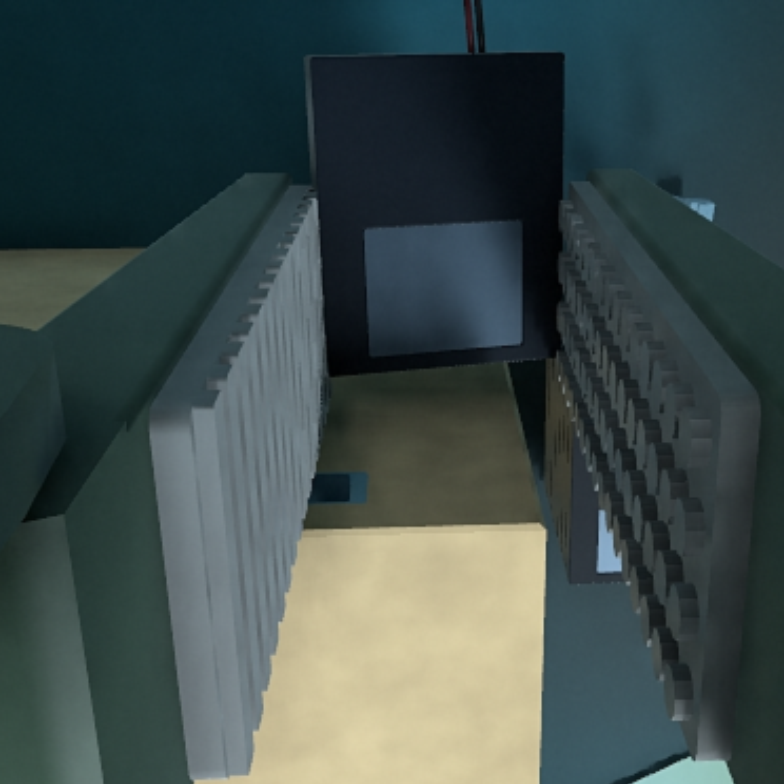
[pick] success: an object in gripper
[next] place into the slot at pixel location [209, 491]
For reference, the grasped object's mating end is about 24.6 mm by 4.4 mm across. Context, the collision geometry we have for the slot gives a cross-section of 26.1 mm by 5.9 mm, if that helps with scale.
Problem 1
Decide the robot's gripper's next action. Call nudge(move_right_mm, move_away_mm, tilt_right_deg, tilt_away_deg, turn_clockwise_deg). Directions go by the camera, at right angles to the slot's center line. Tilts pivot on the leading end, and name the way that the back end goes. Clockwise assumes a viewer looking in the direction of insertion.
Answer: nudge(-23.4, -14.7, 0, -5, 12)
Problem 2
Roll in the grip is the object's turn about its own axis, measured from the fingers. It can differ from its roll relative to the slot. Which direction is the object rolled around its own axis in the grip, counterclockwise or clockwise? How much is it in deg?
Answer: Counterclockwise, 13°
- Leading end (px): (442, 361)
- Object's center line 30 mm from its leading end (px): (435, 58)
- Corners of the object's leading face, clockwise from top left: (321, 366), (547, 347), (561, 357), (328, 377)
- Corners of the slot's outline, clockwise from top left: (74, 480), (351, 473), (349, 501), (58, 509)
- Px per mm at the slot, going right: 11.0
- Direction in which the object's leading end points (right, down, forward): [0.01, 0.94, 0.34]
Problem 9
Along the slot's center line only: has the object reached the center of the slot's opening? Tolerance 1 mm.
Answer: No
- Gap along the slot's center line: 6.2 mm
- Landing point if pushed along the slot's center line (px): (443, 416)
